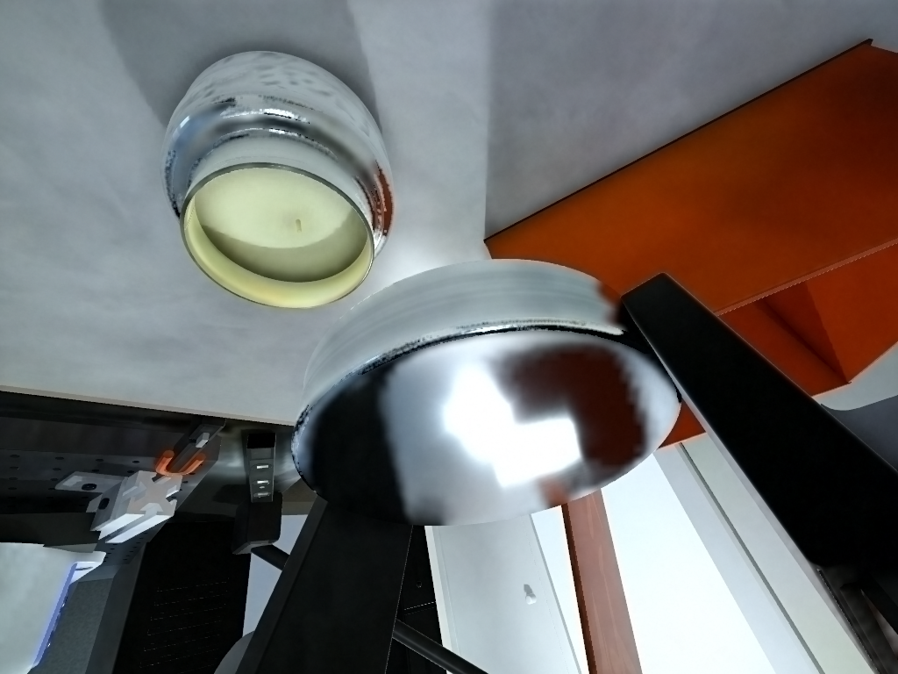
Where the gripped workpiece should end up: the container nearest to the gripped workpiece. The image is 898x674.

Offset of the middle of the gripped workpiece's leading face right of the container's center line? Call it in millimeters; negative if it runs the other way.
42.9
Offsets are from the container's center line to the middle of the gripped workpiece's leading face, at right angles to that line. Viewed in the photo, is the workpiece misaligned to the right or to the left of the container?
Right
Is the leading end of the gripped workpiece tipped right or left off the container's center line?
Right
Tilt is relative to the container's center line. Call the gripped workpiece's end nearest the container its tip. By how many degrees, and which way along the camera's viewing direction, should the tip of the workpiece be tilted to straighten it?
7° toward the camera
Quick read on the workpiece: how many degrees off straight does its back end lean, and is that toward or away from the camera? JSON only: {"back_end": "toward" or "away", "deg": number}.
{"back_end": "toward", "deg": 7}
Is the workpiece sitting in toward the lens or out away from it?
in
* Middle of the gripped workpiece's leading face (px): [477, 398]
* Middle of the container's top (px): [286, 250]
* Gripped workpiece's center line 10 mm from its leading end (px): [486, 445]
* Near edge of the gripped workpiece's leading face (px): [522, 256]
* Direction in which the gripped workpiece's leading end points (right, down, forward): [-0.10, -0.70, 0.71]
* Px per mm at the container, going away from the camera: 2.5
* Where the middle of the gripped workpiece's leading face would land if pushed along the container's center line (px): [417, 191]
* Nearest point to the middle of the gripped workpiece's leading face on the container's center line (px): [264, 472]
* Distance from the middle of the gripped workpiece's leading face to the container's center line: 48.5 mm
